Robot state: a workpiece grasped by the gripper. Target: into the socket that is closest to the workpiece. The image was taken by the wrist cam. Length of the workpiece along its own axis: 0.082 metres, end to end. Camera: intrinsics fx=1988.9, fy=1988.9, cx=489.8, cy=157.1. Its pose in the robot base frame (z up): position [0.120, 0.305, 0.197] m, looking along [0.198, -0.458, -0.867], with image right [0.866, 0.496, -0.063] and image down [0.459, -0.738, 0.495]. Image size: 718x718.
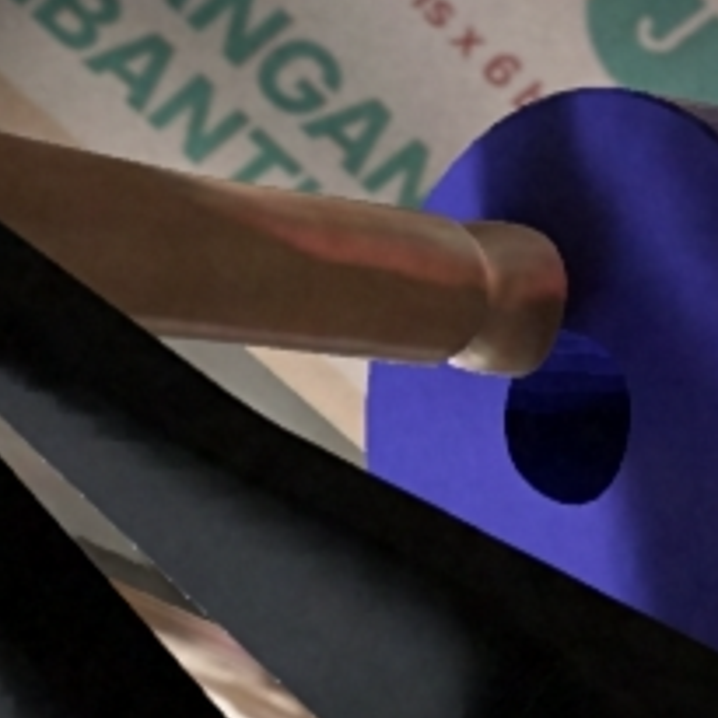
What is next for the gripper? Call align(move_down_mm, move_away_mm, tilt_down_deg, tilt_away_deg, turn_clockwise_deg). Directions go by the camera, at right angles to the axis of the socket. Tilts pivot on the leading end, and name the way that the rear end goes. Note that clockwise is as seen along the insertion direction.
align(10.3, -4.6, 3, -4, 0)
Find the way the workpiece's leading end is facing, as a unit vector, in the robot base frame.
[0.87, 0.01, -0.49]
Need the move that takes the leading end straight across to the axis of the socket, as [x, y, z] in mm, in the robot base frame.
[5.9, -4.1, 8.7]
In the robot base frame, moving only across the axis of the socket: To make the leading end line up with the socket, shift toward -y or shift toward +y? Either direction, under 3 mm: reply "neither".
-y
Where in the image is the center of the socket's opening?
x=565, y=417
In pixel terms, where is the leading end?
x=517, y=300
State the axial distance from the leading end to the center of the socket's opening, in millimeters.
2.2 mm
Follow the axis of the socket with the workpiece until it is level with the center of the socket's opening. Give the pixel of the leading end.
x=535, y=302
